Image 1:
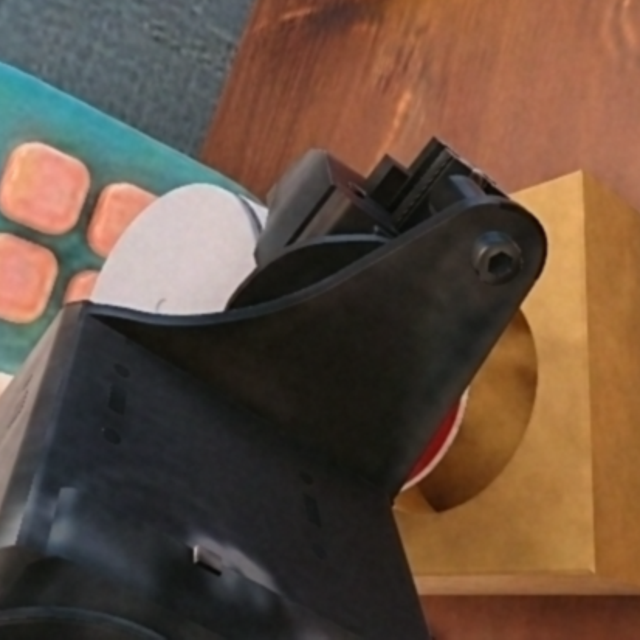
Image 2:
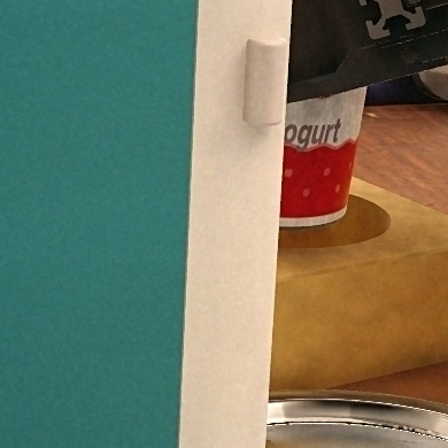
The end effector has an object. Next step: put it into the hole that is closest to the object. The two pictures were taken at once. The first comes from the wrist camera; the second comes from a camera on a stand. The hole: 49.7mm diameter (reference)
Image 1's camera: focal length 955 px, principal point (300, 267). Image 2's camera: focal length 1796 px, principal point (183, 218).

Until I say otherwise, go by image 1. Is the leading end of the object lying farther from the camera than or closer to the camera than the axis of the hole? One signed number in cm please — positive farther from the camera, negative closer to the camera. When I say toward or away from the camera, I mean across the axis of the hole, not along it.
0.89

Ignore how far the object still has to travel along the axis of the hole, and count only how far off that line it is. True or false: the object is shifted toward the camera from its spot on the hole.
False

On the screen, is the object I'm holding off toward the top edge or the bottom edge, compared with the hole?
bottom

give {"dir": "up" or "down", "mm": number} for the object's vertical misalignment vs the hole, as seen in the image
{"dir": "down", "mm": 4.1}

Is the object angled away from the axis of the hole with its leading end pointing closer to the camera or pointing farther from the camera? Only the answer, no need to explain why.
Farther
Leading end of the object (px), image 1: (382, 391)
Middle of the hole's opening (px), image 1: (432, 389)
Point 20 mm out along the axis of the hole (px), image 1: (366, 362)
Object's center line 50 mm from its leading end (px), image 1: (205, 323)
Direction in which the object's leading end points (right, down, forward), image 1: [0.67, 0.32, 0.67]
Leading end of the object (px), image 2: (247, 200)
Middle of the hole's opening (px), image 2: (281, 213)
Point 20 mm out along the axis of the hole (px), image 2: (287, 128)
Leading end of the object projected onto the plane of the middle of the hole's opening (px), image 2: (246, 219)
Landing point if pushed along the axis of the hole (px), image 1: (396, 396)

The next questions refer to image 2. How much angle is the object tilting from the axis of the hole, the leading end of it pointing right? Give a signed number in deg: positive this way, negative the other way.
-4.7

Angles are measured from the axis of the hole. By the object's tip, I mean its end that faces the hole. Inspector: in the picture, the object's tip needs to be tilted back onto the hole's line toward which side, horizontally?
Right
